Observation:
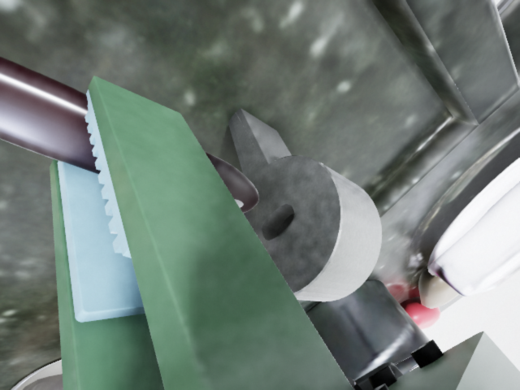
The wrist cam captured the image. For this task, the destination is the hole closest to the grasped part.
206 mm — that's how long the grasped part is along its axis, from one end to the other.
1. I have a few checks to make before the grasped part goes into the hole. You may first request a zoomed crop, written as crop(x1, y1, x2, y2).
crop(220, 150, 370, 300)
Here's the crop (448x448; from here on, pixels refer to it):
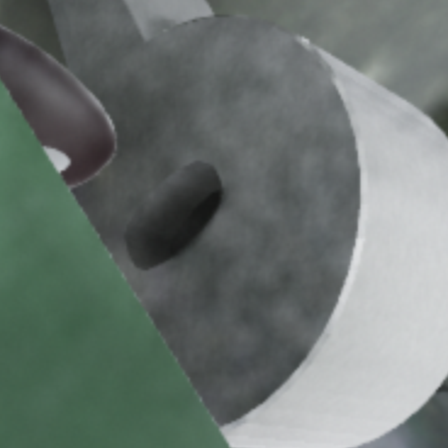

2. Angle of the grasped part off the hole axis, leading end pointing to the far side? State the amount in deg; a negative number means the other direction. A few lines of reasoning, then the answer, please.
Leading end at (100, 158)
10 mm back along its center line: (35, 132)
If it were straight, that would be at (37, 136)
The difference has a component of 4.1 px to the far side
At about 5.15 px/mm, that's 4.1 / 5.15 = 0.8 mm
Its tail end leans asin(0.8 / 10) = 5° that way, so its leading end points to the near side
=> -5

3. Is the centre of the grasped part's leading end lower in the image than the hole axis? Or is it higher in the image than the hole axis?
higher

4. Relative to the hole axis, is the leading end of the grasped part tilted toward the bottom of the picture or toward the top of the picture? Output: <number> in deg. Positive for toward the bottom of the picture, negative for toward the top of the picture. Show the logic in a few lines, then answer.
Leading end at (100, 158)
10 mm back along its center line: (35, 132)
If it were straight, that would be at (37, 136)
The difference has a component of 3.1 px toward the top of the picture
At about 8.69 px/mm, that's 3.1 / 8.69 = 0.4 mm
Its tail end leans asin(0.4 / 10) = 2° that way, so its leading end points toward the bottom of the picture
=> 2

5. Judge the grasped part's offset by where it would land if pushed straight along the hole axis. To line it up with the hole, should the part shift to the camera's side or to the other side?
the other side

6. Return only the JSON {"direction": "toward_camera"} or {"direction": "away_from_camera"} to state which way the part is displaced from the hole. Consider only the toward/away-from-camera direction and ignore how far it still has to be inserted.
{"direction": "toward_camera"}

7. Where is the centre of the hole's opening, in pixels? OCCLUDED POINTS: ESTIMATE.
(171, 215)

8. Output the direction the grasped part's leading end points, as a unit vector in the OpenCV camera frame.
[0.74, 0.32, 0.59]

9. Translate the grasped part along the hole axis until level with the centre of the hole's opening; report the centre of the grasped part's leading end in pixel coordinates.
(203, 195)

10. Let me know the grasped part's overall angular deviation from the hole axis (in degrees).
5°
